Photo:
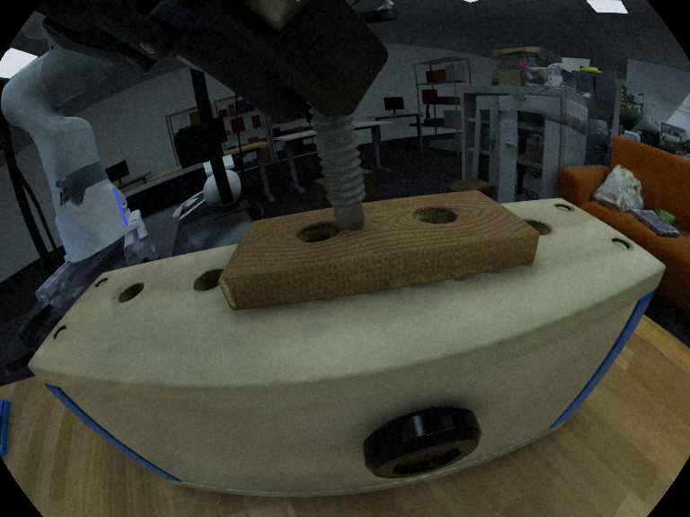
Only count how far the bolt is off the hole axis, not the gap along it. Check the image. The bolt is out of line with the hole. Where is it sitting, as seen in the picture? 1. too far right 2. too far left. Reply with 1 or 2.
1
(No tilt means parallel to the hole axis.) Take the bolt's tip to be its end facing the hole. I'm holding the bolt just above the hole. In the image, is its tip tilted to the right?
Yes
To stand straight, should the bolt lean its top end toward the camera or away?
away
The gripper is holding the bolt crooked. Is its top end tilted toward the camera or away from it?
toward
